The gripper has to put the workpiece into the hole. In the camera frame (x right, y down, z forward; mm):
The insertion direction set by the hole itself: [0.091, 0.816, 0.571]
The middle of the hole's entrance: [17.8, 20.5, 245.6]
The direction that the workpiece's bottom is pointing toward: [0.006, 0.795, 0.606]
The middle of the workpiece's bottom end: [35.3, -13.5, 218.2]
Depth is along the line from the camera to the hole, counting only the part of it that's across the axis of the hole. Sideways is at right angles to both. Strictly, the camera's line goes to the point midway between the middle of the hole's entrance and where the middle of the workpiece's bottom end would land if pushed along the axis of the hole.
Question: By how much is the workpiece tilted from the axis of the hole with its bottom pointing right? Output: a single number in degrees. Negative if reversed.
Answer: -5
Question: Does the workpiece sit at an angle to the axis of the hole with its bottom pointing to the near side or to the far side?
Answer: far side
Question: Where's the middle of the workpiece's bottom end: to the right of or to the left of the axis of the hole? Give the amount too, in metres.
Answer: 0.0216 m right
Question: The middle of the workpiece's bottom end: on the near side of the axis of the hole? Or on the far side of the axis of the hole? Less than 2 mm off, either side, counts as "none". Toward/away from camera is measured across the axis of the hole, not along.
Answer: none
